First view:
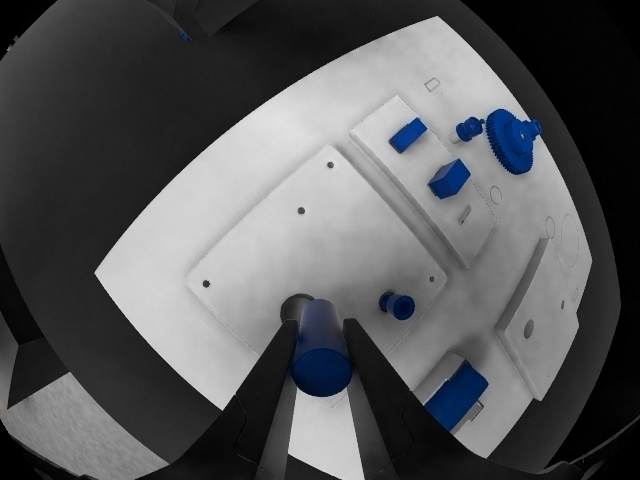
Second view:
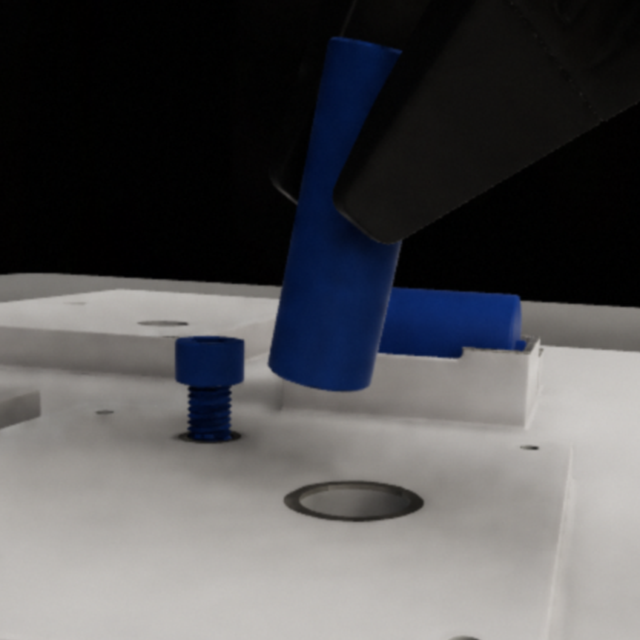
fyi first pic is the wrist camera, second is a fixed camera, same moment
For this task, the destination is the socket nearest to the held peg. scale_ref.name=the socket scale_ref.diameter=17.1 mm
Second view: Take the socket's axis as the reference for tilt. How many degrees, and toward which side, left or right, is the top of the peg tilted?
10 degrees, right

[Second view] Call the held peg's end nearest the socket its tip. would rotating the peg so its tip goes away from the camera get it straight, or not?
no

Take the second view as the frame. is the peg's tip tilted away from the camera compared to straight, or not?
yes

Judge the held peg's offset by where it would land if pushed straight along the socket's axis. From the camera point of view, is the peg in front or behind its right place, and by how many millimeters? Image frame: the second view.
Behind, 4.2 mm

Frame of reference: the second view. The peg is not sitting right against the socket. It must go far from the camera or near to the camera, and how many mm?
Near to the camera, by 4.2 mm.

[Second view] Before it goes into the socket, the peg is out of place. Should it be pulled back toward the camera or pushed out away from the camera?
Pulled back

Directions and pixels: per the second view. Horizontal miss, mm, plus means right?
-6.1 mm
